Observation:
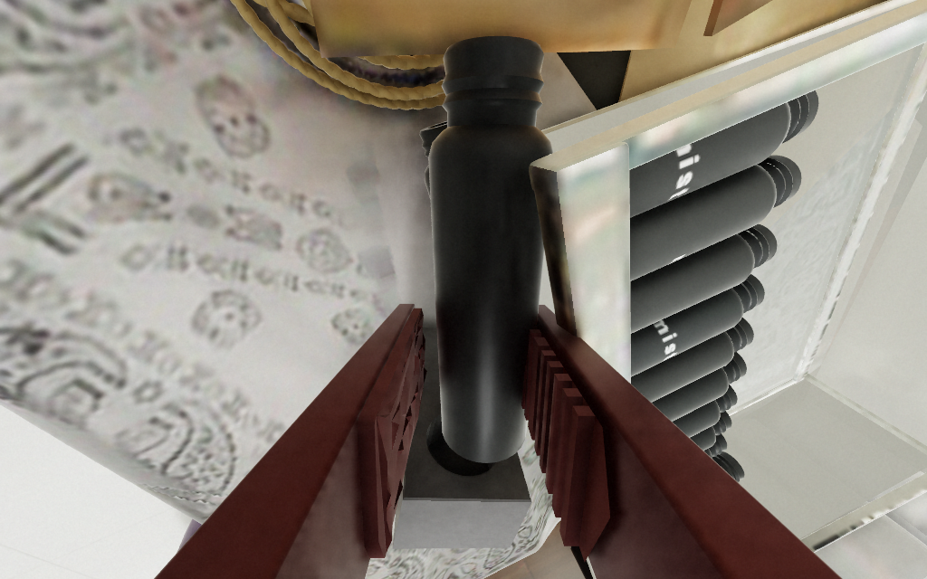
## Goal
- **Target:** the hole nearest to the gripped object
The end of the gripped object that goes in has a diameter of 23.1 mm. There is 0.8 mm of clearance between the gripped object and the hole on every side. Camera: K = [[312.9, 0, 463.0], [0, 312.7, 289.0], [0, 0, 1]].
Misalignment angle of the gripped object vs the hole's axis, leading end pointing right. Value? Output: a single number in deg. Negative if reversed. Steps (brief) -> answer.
Leading end at x=483, y=429
50 mm back along its center line: x=488, y=257
If it were straight, that would be at x=538, y=263
The difference has a component of 49.4 px left
At about 4.73 px/mm, that's 49.4 / 4.73 = 10.4 mm
Its back end leans asin(10.4 / 50) = 12° that way, so its leading end points right
Answer: 12
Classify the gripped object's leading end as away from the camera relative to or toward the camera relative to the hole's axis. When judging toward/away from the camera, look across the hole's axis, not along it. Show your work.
Leading end at x=483, y=429, hole at x=463, y=439
Gap along the axis ≈ 18.1 mm
Pushed straight in, it lands at x=469, y=471
Its miss has a component of 26.5 px toward the camera
Scale that way ≈ 2.73 px/mm
Offset = 26.5 / 2.73 = 9.7 mm
Answer: Toward
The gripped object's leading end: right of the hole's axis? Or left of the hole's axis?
Right
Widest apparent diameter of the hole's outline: 76 px
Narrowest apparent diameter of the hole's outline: 62 px
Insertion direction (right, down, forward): [-0.21, 0.89, 0.41]
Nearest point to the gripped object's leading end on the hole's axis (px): x=475, y=399
